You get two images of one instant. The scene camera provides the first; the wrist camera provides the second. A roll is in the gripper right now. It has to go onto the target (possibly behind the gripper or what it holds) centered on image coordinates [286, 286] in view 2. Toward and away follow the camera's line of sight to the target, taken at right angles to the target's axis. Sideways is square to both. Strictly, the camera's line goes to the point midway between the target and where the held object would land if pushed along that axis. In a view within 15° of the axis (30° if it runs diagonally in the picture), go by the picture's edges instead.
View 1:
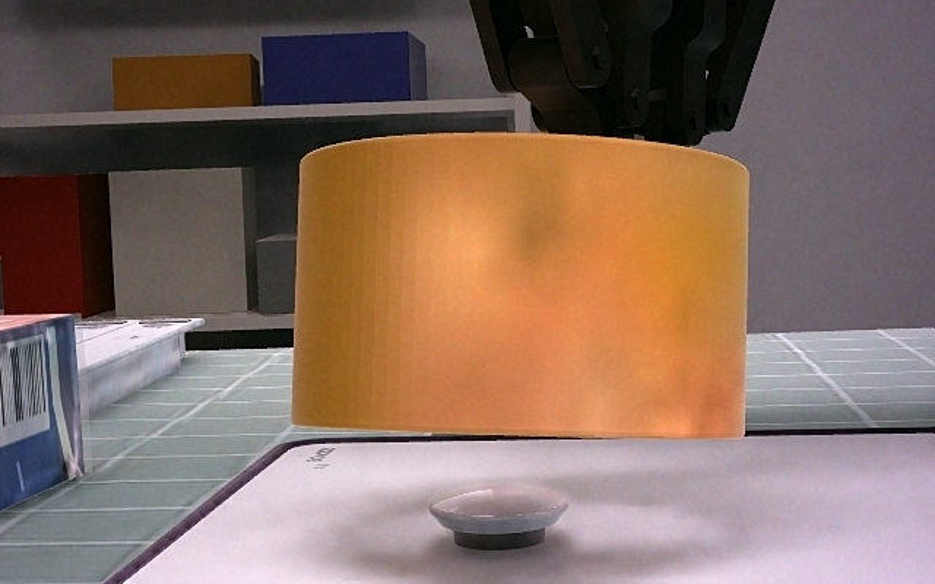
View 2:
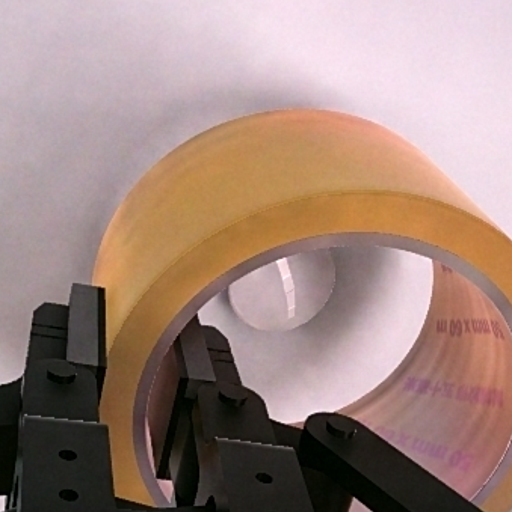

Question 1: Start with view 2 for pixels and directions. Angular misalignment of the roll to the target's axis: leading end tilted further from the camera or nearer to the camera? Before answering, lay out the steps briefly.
Leading end at (284, 297)
50 mm back along its center line: (328, 404)
If it were straight, that would be at (366, 401)
The difference has a component of 18.7 px nearer to the camera
At about 3.84 px/mm, that's 18.7 / 3.84 = 4.9 mm
Its tail end leans asin(4.9 / 50) = 6° that way, so its leading end points further from the camera
=> further
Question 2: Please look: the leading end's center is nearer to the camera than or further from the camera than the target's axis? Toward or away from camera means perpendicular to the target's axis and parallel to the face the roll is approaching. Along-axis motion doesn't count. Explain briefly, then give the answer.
View 2: leading end at (284, 297), target at (286, 286)
View 1: leading end at (516, 432), target at (497, 489)
Let g be the gap along the axis, d the offset away from view 2's camera, and s the offset to the right in view 2
s ≈ -2.1 mm
In view 2 it looks 1.7 mm out along the axis: 0.53 g + 0.85 d + 0.01 s = 1.7
In view 1 it looks 11.7 mm out along the axis: 0.98 g - 0.05 d - 0.19 s = 11.7
Solving: g = 11.3 mm, d = -5.0 mm
=> nearer
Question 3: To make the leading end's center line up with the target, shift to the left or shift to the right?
right
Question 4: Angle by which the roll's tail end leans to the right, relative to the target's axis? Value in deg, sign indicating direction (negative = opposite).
-7
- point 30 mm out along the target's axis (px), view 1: (492, 346)
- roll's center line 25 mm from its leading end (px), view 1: (519, 314)
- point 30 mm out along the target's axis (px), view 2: (329, 340)
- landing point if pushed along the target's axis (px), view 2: (269, 278)
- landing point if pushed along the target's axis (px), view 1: (518, 485)
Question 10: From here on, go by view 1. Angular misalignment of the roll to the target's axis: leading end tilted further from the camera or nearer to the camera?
nearer
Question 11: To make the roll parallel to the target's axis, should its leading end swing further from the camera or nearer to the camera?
further
